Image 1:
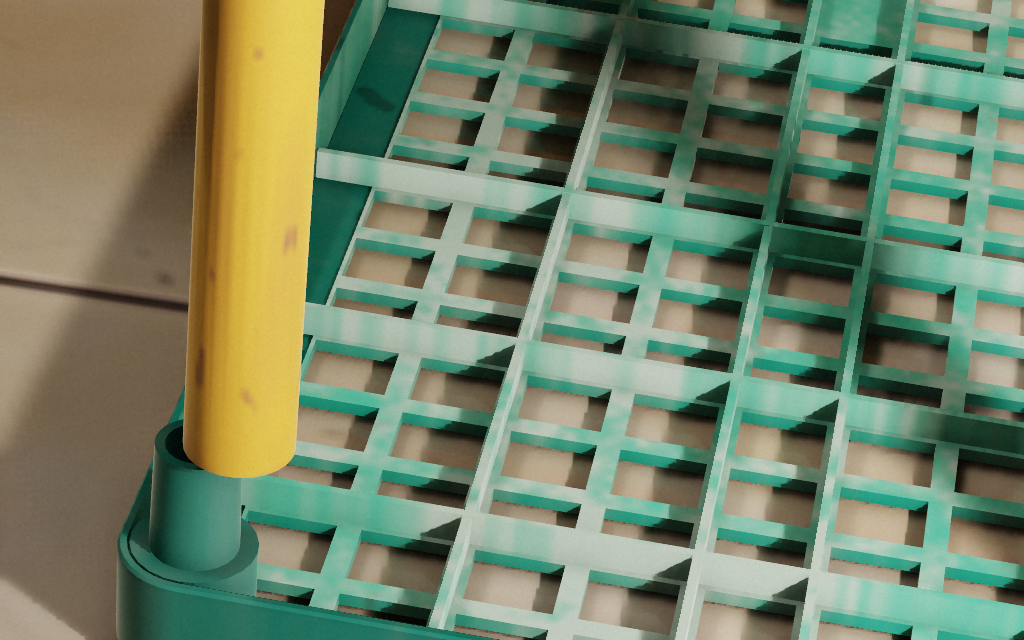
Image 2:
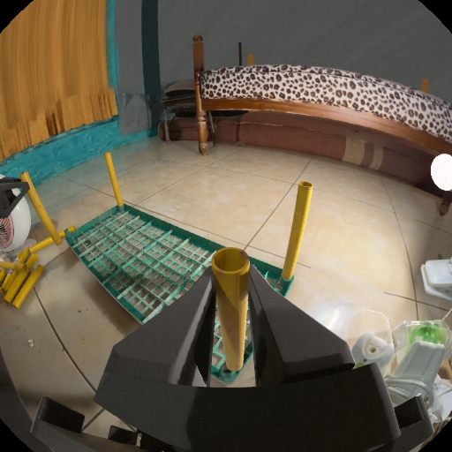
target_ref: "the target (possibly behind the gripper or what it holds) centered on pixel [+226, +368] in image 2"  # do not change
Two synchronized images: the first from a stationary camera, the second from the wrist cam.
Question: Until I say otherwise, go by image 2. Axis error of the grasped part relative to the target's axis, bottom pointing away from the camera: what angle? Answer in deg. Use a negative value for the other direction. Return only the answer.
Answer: 0
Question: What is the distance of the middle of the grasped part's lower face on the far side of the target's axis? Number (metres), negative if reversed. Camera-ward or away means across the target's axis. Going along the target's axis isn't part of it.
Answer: 0.0038
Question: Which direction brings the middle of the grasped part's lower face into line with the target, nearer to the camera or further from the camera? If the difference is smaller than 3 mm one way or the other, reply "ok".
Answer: Nearer
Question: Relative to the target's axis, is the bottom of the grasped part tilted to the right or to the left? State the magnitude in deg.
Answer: 1° right
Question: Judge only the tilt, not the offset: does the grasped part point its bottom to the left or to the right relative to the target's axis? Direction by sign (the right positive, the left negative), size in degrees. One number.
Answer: 1
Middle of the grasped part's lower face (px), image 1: x=239, y=445
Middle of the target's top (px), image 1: x=198, y=443
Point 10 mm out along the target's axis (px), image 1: x=200, y=397
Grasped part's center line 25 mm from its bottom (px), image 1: x=245, y=324
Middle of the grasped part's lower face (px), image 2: x=234, y=364
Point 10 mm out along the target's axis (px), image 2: x=226, y=366
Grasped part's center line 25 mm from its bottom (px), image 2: x=234, y=357
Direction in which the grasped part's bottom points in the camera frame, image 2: [0.04, 0.82, 0.57]
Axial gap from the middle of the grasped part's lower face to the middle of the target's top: 0.0053 m
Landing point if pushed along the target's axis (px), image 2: x=234, y=365
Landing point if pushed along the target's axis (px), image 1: x=237, y=469
